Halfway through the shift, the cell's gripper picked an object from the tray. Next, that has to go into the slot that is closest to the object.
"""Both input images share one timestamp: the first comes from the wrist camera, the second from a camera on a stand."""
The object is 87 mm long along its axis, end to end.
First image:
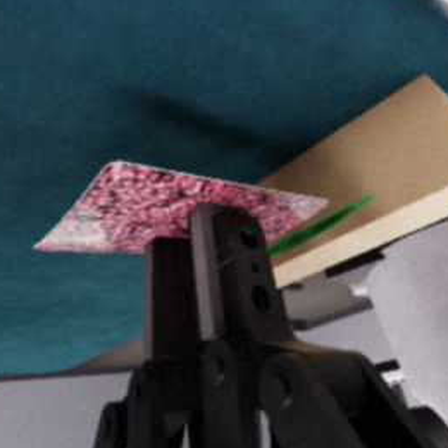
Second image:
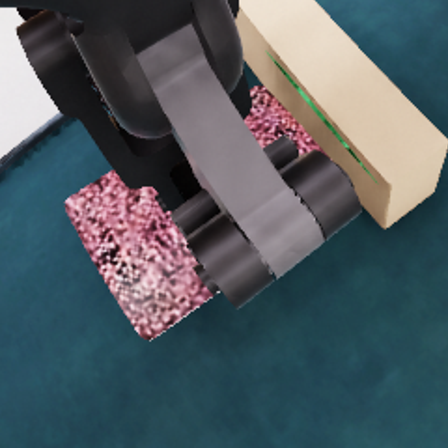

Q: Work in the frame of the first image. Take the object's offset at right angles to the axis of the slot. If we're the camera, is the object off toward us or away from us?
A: away from us
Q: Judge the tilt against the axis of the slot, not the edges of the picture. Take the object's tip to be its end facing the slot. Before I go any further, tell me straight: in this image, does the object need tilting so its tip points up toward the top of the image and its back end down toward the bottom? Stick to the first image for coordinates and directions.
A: No
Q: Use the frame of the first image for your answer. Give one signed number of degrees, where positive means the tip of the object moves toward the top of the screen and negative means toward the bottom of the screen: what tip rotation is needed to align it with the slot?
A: -6
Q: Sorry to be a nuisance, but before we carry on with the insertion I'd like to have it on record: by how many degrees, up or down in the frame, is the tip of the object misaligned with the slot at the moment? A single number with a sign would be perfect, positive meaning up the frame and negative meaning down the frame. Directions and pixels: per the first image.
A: +6°
